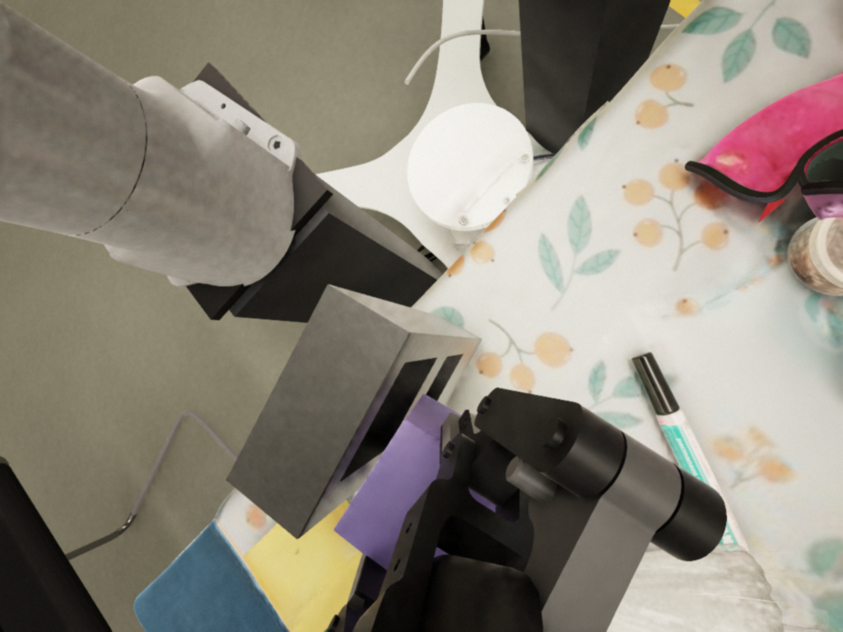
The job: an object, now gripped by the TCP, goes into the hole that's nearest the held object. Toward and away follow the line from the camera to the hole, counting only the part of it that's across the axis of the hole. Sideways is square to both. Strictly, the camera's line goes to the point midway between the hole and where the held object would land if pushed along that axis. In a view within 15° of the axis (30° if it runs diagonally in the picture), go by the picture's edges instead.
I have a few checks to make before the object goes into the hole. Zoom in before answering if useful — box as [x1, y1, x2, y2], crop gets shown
[160, 212, 580, 632]
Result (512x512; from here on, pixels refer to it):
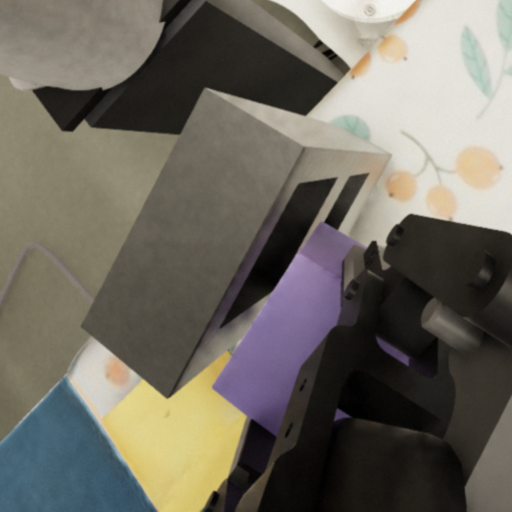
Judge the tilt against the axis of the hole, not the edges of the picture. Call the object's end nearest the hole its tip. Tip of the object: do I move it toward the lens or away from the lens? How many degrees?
Away from the lens, 9.2°
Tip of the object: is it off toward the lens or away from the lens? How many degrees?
Toward the lens, 9.2°
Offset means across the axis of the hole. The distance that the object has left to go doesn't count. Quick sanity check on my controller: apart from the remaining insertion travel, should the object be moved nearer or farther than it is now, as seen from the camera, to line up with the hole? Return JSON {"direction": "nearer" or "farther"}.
{"direction": "farther"}
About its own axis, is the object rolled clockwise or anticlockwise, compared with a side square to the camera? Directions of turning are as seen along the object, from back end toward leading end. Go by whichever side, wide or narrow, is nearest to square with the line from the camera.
anticlockwise
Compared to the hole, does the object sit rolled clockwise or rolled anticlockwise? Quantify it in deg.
clockwise, 0.3 degrees
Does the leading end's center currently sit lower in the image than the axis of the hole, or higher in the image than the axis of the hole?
lower
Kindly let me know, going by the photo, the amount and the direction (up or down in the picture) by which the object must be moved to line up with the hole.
Up, 16 mm
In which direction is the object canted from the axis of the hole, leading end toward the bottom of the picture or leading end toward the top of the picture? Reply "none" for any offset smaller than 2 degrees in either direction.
none
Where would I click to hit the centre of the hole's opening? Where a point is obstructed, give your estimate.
(286, 243)
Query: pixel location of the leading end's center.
(273, 292)
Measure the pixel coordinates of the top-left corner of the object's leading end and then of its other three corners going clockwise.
(321, 219), (255, 322), (209, 388), (297, 252)
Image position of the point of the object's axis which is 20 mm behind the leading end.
(321, 327)
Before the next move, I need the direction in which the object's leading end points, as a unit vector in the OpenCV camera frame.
[-0.83, -0.54, 0.12]
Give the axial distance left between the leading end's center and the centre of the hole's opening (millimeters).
7 mm
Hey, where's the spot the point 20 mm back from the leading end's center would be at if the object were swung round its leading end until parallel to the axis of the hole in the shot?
(321, 327)
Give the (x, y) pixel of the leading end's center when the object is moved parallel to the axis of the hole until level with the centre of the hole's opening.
(257, 281)
